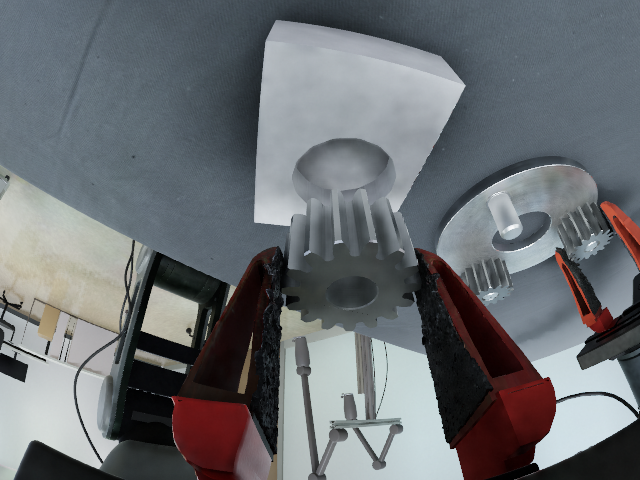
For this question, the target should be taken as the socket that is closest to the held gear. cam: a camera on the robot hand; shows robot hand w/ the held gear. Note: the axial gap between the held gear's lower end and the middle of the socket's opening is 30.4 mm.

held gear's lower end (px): [346, 238]

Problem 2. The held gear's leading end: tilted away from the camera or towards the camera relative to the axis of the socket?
away

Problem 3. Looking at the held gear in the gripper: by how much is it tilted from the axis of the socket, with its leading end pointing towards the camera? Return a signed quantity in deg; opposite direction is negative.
-14

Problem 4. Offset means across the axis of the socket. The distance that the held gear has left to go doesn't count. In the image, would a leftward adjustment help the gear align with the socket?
No

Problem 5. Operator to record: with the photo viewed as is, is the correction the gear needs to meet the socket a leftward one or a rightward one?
Rightward

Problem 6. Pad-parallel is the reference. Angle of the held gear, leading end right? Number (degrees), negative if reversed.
0
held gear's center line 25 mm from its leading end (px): [352, 293]
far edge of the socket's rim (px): [347, 213]
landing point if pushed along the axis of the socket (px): [342, 178]
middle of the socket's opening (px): [344, 179]
